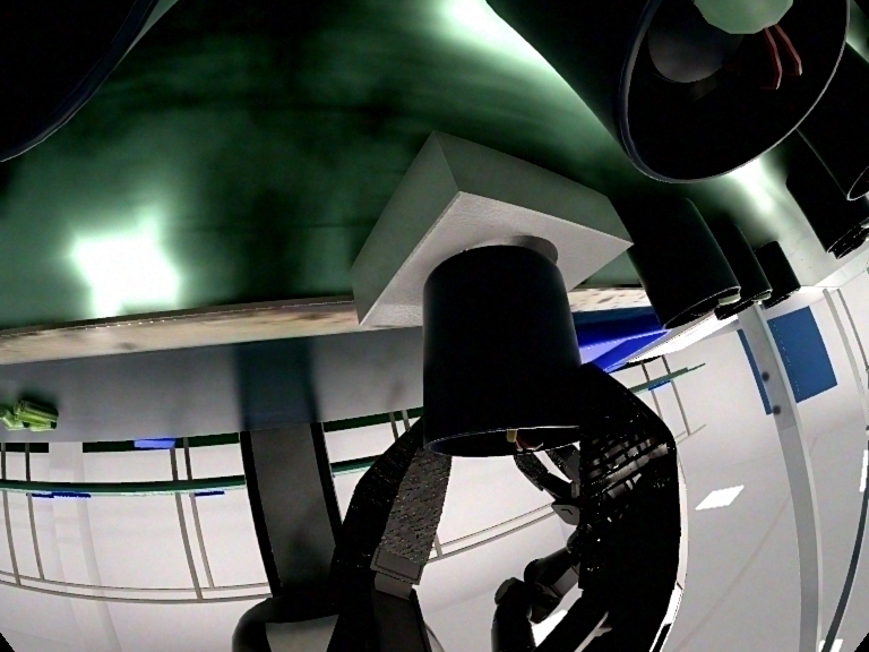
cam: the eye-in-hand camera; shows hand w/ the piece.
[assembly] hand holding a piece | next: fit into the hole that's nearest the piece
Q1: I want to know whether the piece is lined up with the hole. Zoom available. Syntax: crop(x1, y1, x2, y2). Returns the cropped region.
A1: crop(320, 110, 700, 490)
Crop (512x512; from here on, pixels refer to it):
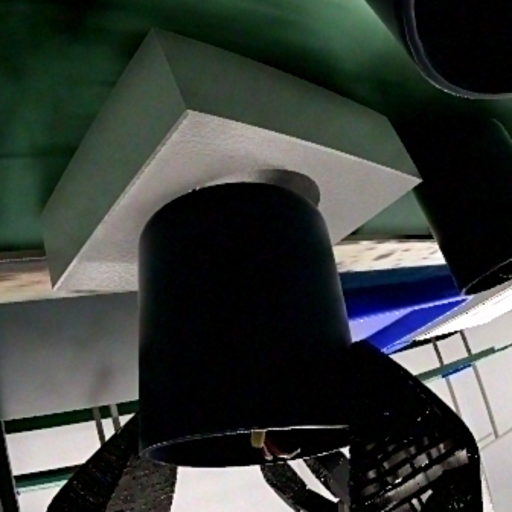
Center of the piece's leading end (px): (232, 240)
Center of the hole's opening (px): (231, 227)
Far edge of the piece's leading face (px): (245, 283)
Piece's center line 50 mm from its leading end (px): (248, 387)
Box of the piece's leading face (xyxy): [139, 179, 324, 285]
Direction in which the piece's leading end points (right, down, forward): [-0.02, -0.88, 0.47]
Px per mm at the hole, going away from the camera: 1.2
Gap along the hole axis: 7 mm
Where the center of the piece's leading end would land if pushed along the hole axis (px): (226, 221)
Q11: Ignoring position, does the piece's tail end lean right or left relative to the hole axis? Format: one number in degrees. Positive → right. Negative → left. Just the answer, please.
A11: -10
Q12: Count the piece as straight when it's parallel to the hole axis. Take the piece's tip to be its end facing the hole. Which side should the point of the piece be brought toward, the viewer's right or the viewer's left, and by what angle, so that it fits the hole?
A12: The viewer's left, 10°
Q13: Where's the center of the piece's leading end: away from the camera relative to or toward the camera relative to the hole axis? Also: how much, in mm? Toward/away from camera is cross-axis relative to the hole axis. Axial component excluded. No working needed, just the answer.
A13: Toward, 5 mm
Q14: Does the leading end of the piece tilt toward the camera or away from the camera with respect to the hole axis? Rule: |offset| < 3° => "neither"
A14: Away
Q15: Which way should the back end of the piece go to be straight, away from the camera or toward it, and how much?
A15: Away from the camera, 10 degrees.
